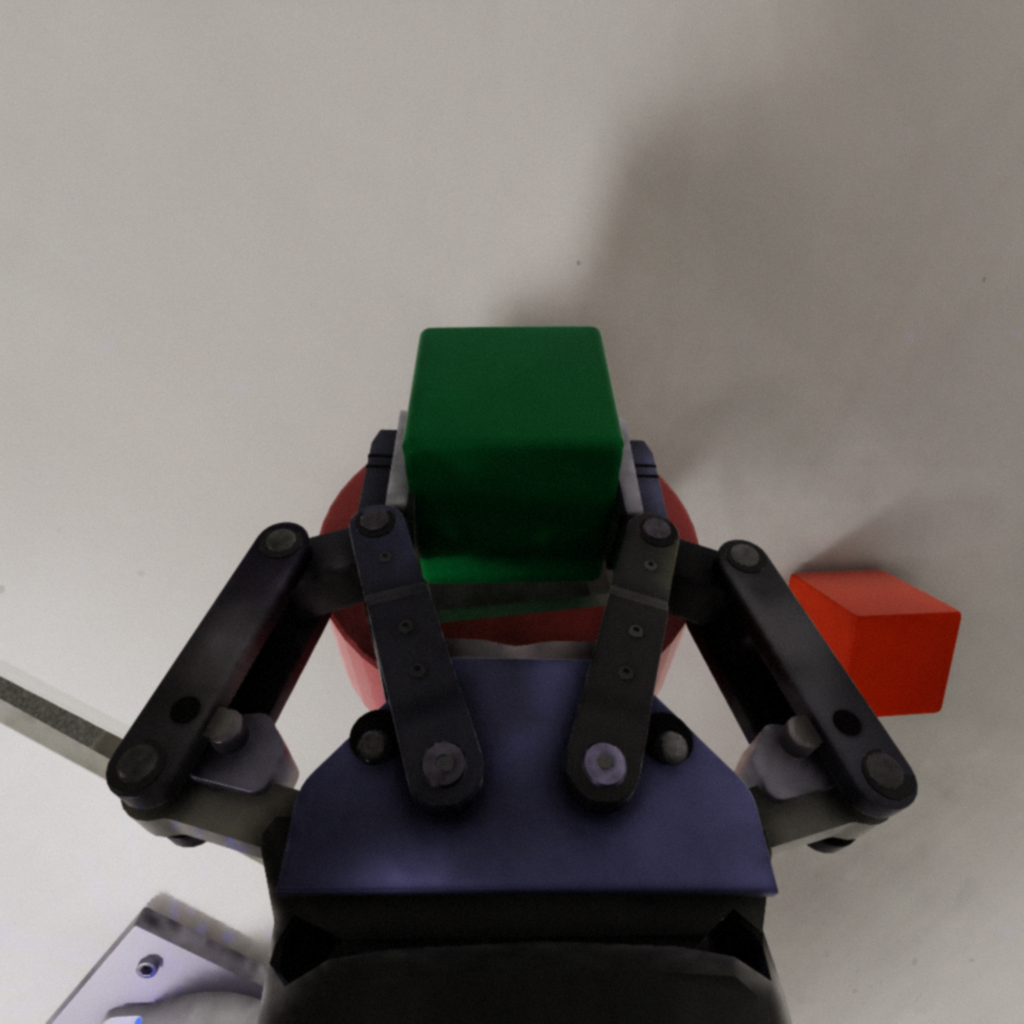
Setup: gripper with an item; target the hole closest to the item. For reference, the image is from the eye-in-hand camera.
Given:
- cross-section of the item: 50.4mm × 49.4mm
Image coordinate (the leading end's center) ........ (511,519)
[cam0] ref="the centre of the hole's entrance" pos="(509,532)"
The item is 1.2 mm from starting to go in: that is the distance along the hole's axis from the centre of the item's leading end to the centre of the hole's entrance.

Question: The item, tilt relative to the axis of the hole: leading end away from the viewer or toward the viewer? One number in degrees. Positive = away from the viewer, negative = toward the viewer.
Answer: 1
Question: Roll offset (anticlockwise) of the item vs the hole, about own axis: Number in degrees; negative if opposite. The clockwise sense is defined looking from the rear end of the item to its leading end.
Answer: -7
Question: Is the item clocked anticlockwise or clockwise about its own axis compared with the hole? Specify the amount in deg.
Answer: 7° clockwise
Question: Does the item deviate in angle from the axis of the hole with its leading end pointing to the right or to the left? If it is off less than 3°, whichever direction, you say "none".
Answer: none
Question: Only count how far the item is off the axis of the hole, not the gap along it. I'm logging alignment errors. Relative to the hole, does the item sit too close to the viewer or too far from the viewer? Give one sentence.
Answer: It sits too far from the viewer.
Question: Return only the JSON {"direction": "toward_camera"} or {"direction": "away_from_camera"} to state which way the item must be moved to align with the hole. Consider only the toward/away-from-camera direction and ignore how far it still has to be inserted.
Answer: {"direction": "toward_camera"}
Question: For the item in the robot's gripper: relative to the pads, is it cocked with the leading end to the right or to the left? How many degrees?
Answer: 3° right
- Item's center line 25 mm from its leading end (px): (511,456)
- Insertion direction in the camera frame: [-0.02, 0.70, 0.71]
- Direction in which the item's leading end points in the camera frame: [0.00, 0.69, 0.72]
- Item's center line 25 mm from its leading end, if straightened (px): (512,455)
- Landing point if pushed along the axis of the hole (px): (511,521)
